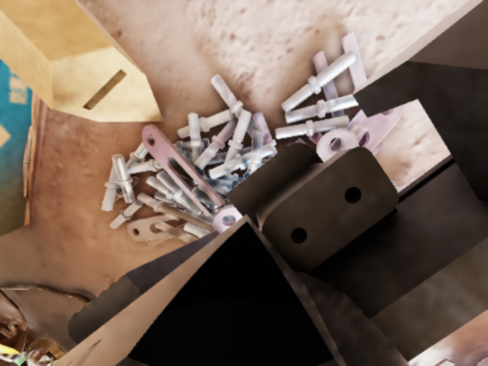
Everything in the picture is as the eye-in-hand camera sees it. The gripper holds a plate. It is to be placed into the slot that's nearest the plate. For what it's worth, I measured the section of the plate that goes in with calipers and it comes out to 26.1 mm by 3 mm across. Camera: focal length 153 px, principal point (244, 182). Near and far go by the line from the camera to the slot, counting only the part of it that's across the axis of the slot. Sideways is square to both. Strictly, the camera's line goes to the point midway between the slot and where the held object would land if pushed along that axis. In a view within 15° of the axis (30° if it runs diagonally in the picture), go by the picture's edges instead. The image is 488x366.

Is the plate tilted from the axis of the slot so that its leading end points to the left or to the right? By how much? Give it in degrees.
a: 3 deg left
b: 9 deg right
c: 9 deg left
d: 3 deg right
a
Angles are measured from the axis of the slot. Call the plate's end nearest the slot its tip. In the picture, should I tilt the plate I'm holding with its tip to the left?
No
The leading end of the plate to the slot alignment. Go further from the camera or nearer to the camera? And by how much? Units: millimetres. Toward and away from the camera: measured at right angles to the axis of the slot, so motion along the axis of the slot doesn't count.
nearer, 13.4 mm
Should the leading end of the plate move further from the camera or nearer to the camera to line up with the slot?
nearer
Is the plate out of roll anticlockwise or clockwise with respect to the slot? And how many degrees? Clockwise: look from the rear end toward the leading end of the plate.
anticlockwise, 9 deg
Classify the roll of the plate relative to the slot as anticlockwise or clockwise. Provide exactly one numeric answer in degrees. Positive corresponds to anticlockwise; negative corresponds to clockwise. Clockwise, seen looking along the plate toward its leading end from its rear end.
9
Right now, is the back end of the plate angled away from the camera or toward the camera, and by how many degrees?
Away from the camera, 14 degrees
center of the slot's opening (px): (105, 90)
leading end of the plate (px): (219, 210)
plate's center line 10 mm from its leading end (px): (229, 219)
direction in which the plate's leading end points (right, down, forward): [-0.61, -0.70, -0.38]
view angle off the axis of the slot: 52 deg
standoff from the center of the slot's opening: 88.4 mm
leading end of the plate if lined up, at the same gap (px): (220, 214)
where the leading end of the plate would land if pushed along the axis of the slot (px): (120, 103)
